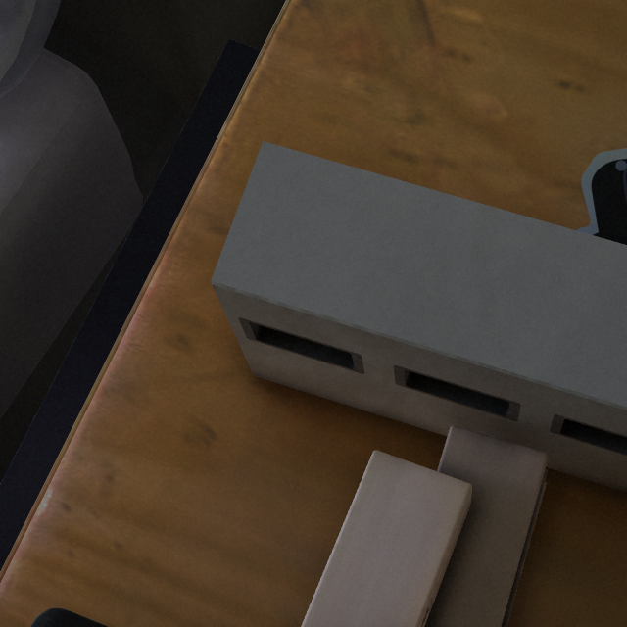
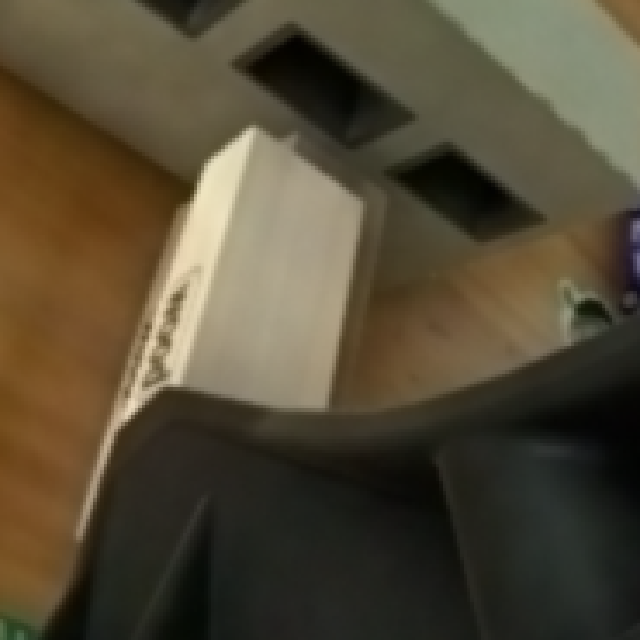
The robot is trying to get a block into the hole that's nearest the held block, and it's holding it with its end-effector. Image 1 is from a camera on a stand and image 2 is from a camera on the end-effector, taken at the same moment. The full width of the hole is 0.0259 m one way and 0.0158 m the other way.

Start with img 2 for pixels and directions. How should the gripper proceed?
Swing the block's tail end 8° farther from the camera, pivoting on its leading end. Twist it 2° clockwise, as seen from its tail end. Move the block 2 mm right. Then guide it straight in.

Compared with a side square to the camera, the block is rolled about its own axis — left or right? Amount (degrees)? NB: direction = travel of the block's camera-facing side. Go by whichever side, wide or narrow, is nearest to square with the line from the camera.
29° right
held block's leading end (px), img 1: (423, 475)
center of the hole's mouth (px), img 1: (456, 393)
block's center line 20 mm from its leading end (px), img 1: (393, 552)
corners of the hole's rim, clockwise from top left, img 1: (403, 369), (510, 402), (507, 417), (405, 385)
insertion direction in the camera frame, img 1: [0.32, -0.91, 0.25]
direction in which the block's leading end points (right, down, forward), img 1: [0.38, -0.85, 0.37]
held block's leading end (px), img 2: (285, 181)
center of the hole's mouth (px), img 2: (323, 90)
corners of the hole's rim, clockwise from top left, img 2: (243, 68), (297, 32), (403, 113), (346, 141)
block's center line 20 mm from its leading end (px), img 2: (261, 275)
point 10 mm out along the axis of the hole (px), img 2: (311, 133)
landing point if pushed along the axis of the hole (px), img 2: (313, 87)
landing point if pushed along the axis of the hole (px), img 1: (450, 392)
